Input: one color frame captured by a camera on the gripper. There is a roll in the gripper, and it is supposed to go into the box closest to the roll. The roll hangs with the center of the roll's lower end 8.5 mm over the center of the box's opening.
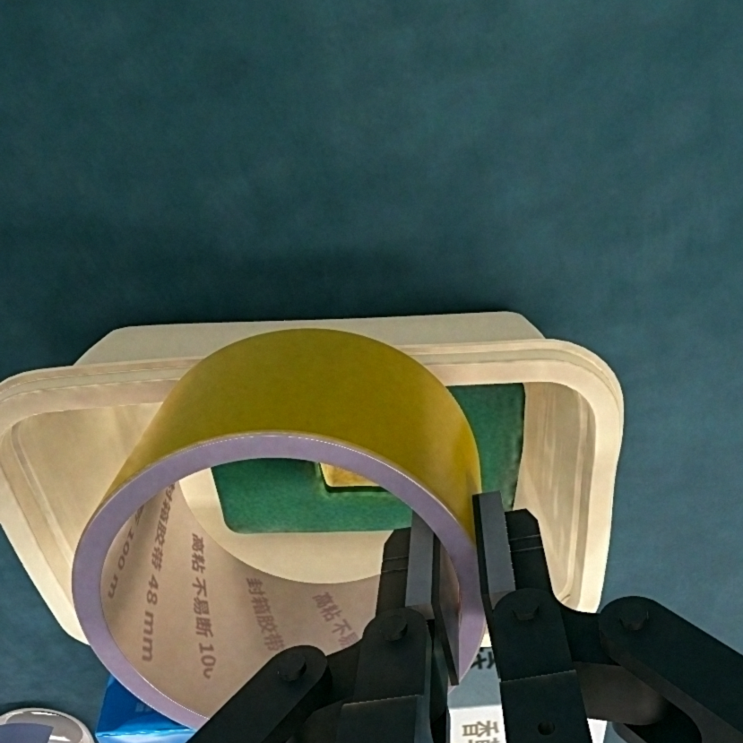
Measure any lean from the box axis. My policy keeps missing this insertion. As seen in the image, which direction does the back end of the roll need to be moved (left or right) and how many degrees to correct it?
Right, 4 degrees
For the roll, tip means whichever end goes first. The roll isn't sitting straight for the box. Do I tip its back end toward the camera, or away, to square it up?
Away
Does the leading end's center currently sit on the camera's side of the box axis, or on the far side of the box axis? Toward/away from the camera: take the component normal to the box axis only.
Camera's side
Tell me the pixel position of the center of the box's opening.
[318, 533]
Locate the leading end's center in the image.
[320, 475]
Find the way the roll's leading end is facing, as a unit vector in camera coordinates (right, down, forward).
[-0.02, -0.47, 0.88]
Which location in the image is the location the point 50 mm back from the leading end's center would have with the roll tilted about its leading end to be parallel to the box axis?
[300, 626]
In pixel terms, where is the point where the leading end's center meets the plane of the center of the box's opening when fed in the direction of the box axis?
[322, 454]
